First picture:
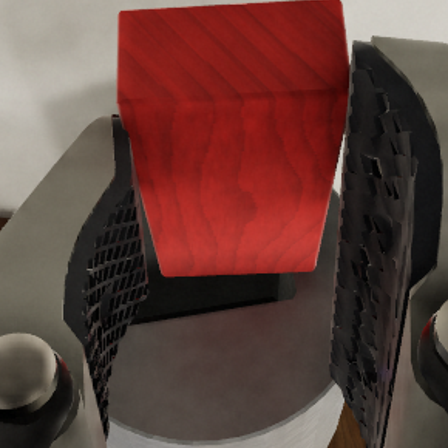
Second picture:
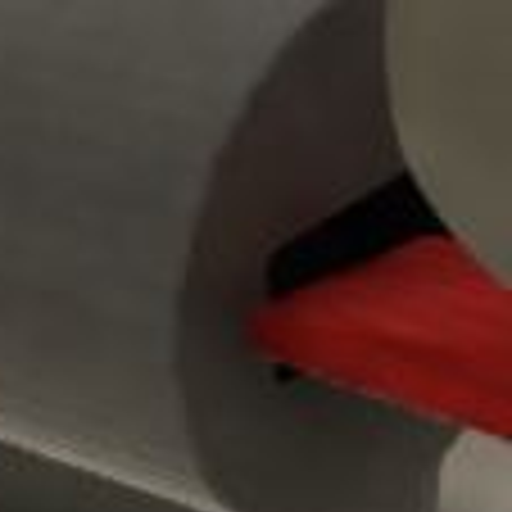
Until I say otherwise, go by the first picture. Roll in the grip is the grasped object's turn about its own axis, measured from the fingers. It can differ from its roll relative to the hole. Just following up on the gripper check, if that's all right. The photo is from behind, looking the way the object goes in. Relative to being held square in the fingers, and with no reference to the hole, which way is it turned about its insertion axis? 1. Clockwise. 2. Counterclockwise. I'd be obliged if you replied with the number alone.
2
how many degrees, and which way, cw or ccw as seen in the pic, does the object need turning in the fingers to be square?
2° cw
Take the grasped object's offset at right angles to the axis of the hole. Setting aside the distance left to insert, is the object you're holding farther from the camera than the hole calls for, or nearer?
Farther
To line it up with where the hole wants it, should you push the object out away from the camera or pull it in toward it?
Pull in
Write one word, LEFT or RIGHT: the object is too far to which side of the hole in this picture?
RIGHT
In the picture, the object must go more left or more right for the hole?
More left
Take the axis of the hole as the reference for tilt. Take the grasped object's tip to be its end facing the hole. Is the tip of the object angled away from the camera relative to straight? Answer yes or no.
yes
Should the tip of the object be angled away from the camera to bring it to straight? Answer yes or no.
no
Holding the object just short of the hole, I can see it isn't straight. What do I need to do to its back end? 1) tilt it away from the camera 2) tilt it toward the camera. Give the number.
1
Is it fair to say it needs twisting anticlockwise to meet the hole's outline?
Yes
